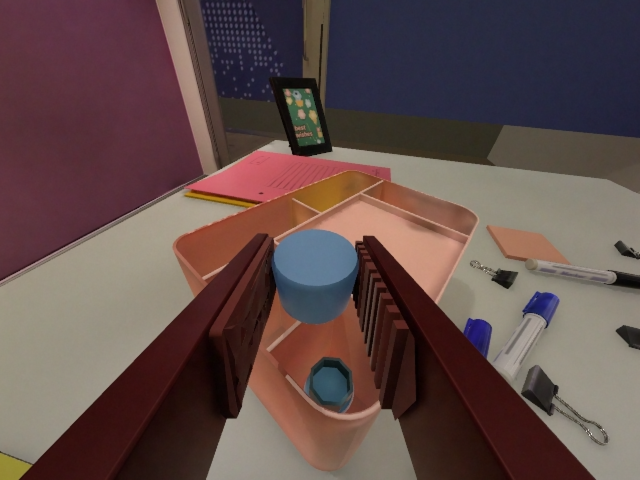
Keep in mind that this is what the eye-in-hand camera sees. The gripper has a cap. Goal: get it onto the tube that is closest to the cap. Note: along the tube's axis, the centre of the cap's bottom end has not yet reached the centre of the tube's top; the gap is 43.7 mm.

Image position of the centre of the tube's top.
(331, 379)
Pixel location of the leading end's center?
(314, 294)
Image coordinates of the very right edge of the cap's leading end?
(348, 299)
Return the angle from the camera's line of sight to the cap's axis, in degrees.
37
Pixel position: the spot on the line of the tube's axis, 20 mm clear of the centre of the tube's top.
(335, 359)
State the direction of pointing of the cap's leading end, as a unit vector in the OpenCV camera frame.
[-0.03, 0.78, 0.62]
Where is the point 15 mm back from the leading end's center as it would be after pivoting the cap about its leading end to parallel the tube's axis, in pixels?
(316, 266)
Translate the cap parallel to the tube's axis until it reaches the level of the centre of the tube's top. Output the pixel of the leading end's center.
(311, 350)
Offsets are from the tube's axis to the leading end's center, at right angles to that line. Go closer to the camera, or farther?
Closer.
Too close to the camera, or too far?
Too far.
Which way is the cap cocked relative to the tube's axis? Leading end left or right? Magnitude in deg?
1° right
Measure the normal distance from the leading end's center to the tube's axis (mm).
16
